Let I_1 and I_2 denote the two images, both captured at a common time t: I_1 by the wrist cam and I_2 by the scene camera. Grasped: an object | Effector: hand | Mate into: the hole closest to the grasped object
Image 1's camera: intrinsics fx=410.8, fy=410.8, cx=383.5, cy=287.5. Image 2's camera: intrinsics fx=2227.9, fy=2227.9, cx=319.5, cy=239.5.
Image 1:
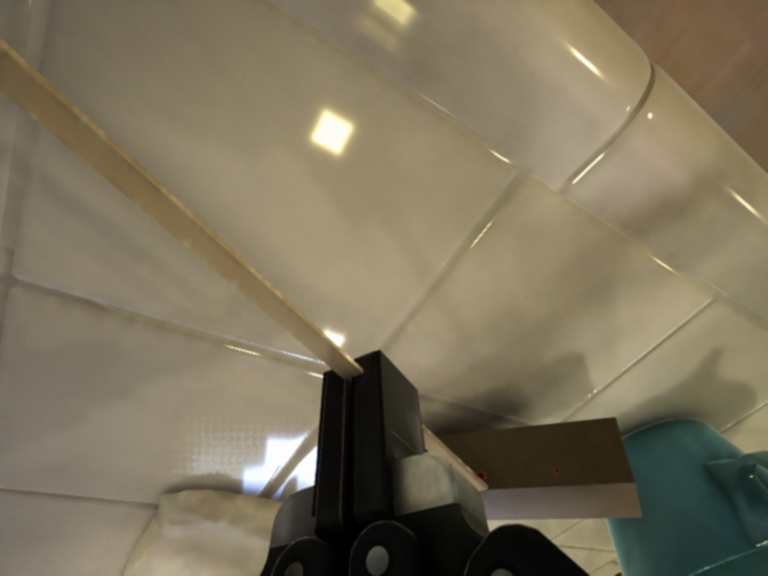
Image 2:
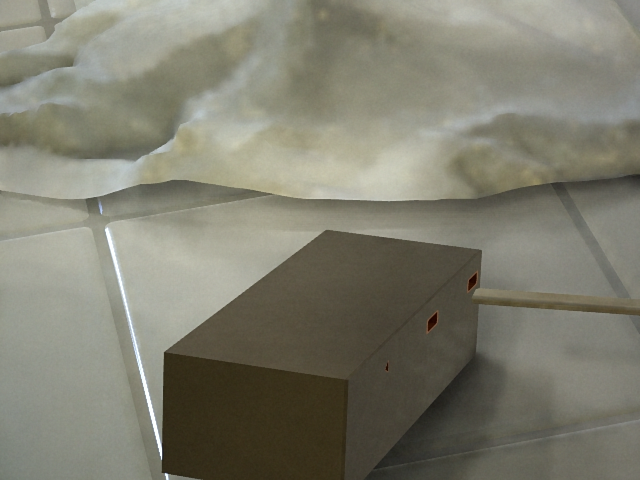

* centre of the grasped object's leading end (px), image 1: [481, 488]
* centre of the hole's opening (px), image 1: [475, 476]
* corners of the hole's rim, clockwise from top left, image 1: [467, 473], [483, 472], [484, 479], [467, 479]
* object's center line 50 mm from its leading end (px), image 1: [421, 435]
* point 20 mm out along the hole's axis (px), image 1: [458, 455]
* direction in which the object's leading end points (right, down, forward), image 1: [0.50, 0.61, 0.62]
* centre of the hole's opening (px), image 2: [432, 321]
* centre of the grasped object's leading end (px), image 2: [473, 295]
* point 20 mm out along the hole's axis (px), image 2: [528, 335]
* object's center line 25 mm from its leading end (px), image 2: [599, 304]
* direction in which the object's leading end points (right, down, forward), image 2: [-0.96, -0.06, 0.28]
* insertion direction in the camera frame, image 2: [-0.94, -0.12, 0.31]
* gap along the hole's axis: 9.6 mm
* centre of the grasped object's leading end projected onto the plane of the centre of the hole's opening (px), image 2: [427, 289]
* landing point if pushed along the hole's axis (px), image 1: [489, 498]
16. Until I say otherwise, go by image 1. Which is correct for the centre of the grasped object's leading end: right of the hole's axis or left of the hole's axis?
right
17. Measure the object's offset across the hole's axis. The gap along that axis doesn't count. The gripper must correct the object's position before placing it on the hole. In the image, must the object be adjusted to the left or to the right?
To the left
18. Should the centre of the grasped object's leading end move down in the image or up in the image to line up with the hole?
up
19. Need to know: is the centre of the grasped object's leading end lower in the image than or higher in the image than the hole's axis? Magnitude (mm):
lower, 8.8 mm
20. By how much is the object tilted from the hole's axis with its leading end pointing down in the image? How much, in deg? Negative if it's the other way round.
-3
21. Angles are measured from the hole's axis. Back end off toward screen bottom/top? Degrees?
Toward screen bottom, 3°
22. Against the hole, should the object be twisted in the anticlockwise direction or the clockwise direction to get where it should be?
clockwise
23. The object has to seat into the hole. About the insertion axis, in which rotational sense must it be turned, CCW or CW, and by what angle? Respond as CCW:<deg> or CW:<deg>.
CW:8
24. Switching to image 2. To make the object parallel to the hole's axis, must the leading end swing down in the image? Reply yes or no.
no
